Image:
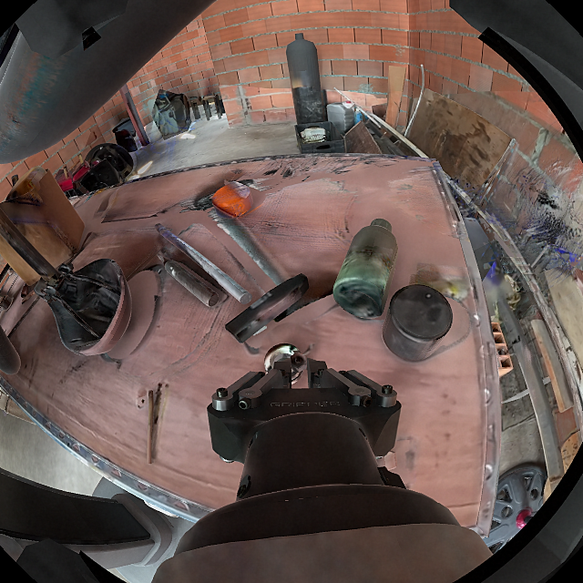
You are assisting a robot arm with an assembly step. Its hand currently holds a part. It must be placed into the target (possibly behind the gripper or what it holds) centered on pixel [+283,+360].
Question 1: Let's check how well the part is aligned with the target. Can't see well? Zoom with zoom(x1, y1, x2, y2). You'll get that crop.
zoom(230, 310, 350, 430)
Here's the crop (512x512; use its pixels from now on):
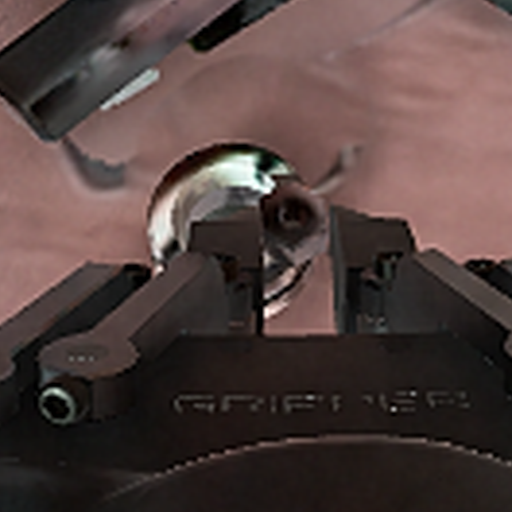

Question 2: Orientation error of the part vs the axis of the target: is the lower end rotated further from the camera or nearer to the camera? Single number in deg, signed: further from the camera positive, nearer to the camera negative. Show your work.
Lower end at (292, 234)
10 mm back along its center line: (293, 213)
If it were straight, that would be at (287, 217)
The difference has a component of 1.9 px further from the camera
At about 4.6 px/mm, that's 1.9 / 4.6 = 0.4 mm
Its tail end leans asin(0.4 / 10) = 2° that way, so its lower end points nearer to the camera
Answer: -2

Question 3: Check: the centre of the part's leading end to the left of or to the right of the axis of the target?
Right

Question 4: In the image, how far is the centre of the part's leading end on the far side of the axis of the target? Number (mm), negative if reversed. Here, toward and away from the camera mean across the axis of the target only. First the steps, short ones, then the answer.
Lower end at (292, 234), target at (227, 215)
Gap along the axis ≈ 17.2 mm
Pushed straight in, it lands at (300, 261)
Its miss has a component of 68.2 px nearer to the camera
Scale that way ≈ 4.11 px/mm
Offset = 68.2 / 4.11 = 16.6 mm
Answer: -16.6

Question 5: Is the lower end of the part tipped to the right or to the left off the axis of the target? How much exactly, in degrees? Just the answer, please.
Left, 8 degrees

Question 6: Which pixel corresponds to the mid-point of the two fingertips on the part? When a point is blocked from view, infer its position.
(292, 210)

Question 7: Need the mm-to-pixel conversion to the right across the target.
4.4

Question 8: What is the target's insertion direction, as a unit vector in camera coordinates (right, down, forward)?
[0.13, 0.59, 0.80]

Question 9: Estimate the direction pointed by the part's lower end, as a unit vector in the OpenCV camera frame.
[0.00, 0.66, 0.75]

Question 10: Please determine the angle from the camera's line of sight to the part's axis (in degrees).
26 degrees
